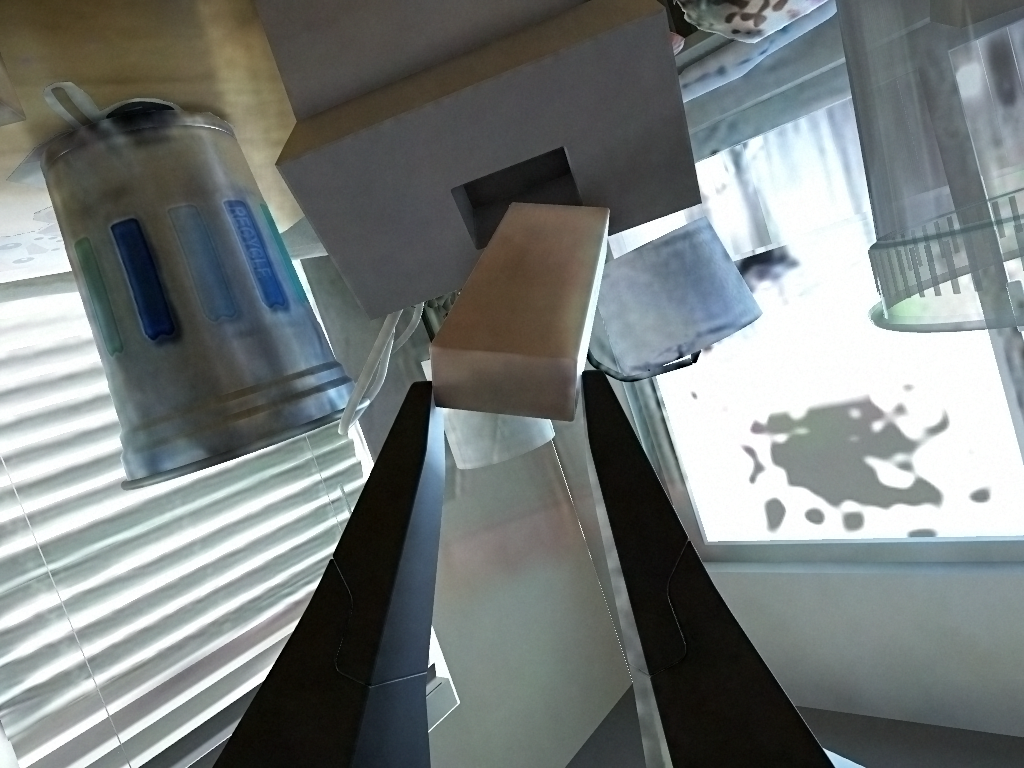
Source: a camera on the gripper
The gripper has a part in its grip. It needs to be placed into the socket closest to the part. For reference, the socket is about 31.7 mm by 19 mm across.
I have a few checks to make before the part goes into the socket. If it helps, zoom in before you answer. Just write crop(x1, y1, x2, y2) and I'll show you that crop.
crop(310, 140, 780, 610)
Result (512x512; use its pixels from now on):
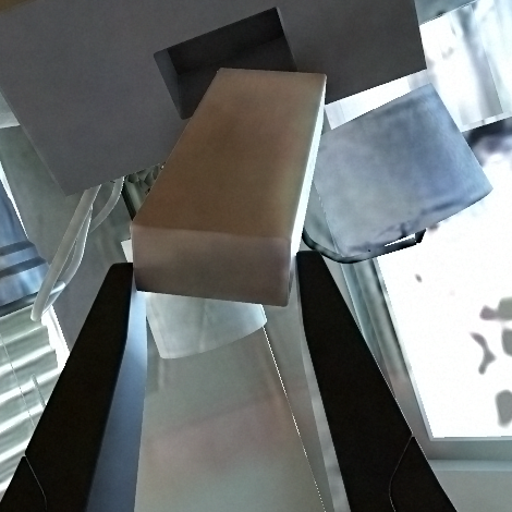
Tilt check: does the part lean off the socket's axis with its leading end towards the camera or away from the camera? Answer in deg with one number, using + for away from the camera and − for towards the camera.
9
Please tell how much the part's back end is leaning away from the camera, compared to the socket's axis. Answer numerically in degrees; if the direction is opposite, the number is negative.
-9
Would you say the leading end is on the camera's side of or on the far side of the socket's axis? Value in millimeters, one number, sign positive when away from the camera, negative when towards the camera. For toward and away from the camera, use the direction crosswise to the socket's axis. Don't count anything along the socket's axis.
8.8
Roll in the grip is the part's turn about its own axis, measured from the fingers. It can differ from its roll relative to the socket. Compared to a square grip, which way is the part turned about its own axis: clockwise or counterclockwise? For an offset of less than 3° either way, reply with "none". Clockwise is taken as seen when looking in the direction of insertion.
Clockwise
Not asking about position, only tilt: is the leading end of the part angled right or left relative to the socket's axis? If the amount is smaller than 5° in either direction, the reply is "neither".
Right
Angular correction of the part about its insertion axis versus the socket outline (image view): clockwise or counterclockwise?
counterclockwise
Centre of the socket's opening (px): [227, 65]
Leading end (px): [271, 96]
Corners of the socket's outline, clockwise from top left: [152, 53], [278, 5], [300, 77], [181, 120]
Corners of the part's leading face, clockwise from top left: [219, 66], [326, 73], [322, 125], [219, 118]
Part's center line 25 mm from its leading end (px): [256, 138]
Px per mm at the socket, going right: 4.1
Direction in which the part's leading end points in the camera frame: [0.19, -0.55, 0.82]
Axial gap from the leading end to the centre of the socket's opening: 4.4 mm
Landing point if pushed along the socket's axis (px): [269, 88]
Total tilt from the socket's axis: 16°
